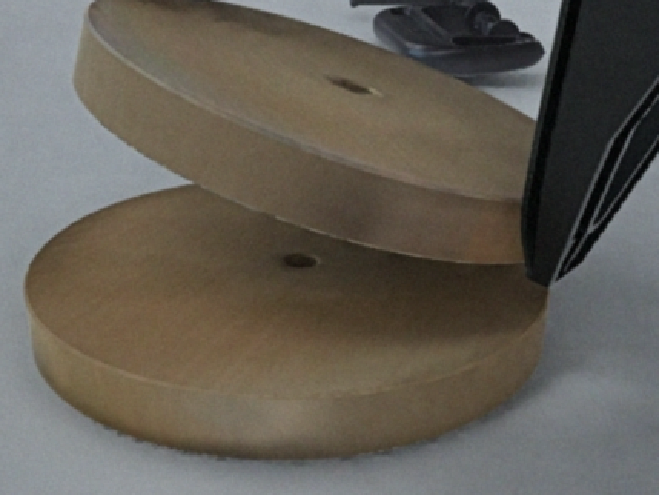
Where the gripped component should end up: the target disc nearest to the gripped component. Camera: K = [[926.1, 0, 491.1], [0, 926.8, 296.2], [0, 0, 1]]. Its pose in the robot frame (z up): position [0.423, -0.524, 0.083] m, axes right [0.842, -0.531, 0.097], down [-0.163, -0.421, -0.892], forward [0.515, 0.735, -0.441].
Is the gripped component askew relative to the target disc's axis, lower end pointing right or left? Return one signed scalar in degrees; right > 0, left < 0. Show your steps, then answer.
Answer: Lower end at (340, 144)
10 mm back along its center line: (356, 92)
If it were straight, that would be at (341, 90)
The difference has a component of 14.8 px right
At about 5.67 px/mm, that's 14.8 / 5.67 = 2.6 mm
Its rear end leans asin(2.6 / 10) = 15° that way, so its lower end points left
So: -15
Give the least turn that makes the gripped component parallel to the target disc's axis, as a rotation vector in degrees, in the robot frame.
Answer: [-6, -14, 0]
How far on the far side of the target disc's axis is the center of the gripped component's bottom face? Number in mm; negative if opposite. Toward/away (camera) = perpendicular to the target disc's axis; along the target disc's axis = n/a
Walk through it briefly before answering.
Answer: Lower end at (340, 144), target disc at (301, 259)
Gap along the axis ≈ 18.8 mm
Pushed straight on, it lands at (338, 238)
Its miss has a component of 21.3 px farther from the camera
Scale that way ≈ 2.17 px/mm
Offset = 21.3 / 2.17 = 9.8 mm
So: 9.8
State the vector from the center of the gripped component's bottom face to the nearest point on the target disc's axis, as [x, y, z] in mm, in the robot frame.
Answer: [-10.0, -6.4, 0.0]
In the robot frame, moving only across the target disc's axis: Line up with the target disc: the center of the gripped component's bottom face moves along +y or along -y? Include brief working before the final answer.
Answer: Move right ≈ -6.6 mm, along [0.92, -0.39, 0.00]
Move farther from the camera ≈ -9.8 mm, along [0.39, 0.92, 0.00]
y: -6.6 × -0.39 + -9.8 × 0.92 = -6.4 mm
So: -y
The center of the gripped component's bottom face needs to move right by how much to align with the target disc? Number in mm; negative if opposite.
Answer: -6.6
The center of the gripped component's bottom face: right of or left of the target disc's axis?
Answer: right
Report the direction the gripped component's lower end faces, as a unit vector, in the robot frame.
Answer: [-0.24, 0.10, -0.97]
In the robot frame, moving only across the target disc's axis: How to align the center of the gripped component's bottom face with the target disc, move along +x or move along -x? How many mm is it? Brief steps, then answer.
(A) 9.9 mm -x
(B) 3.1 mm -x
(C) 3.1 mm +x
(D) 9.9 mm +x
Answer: Move right ≈ -6.6 mm, along [0.92, -0.39, 0.00]
Move farther from the camera ≈ -9.8 mm, along [0.39, 0.92, 0.00]
x: -6.6 × 0.92 + -9.8 × 0.39 = -9.9 mm
So: A
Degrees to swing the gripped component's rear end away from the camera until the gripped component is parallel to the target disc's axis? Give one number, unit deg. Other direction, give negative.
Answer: 0
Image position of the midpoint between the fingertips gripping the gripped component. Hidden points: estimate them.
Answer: (338, 142)
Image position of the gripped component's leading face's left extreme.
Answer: (79, 63)
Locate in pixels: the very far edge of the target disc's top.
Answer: (306, 174)
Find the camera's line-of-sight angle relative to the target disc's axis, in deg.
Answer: 65°
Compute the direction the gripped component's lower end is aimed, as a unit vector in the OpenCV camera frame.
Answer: [-0.35, 0.86, 0.37]
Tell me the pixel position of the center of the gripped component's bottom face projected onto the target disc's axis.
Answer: (302, 159)
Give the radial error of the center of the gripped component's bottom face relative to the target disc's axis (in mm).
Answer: 11.8 mm
